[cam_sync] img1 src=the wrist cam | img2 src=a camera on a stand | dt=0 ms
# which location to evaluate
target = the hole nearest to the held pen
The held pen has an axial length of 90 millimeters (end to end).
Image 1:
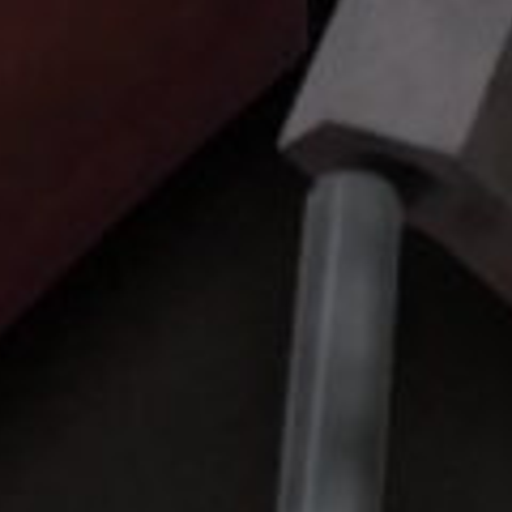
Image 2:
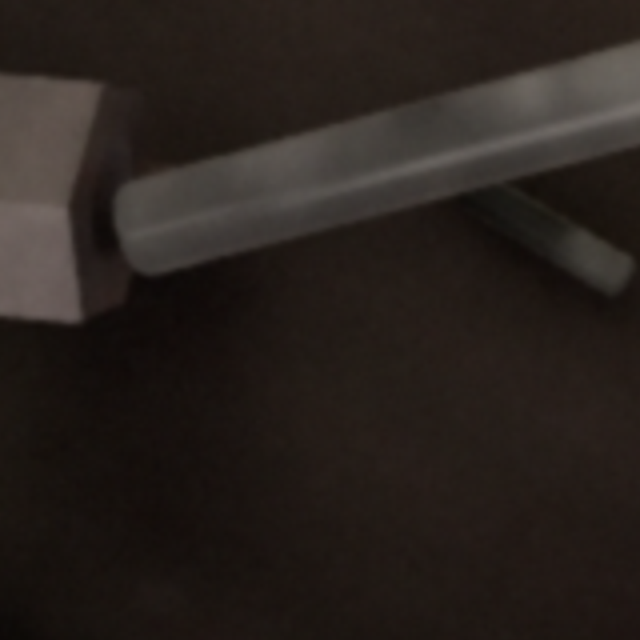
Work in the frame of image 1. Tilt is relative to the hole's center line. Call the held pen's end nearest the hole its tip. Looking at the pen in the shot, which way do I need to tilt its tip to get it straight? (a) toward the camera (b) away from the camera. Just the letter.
a
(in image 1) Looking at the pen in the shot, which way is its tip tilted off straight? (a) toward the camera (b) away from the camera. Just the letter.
b
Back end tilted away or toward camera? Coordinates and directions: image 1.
toward
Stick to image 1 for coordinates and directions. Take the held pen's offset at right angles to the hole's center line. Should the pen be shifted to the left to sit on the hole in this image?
No
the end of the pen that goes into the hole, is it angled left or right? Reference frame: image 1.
left
